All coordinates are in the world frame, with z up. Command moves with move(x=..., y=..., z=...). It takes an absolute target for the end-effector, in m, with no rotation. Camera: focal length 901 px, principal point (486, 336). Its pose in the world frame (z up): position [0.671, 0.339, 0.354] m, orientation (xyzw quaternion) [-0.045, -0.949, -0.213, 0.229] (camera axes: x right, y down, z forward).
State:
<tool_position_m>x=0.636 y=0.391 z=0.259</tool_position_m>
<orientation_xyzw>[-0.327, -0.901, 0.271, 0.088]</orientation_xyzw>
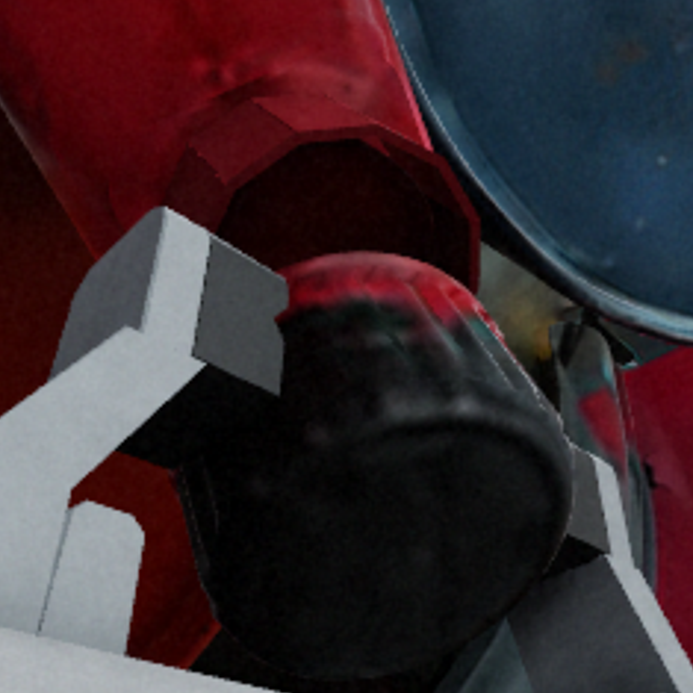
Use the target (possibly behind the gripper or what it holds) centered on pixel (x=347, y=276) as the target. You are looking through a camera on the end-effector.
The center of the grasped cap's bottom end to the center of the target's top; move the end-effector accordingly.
move(x=0.633, y=0.375, z=0.254)

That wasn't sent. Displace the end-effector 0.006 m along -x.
move(x=0.630, y=0.391, z=0.259)
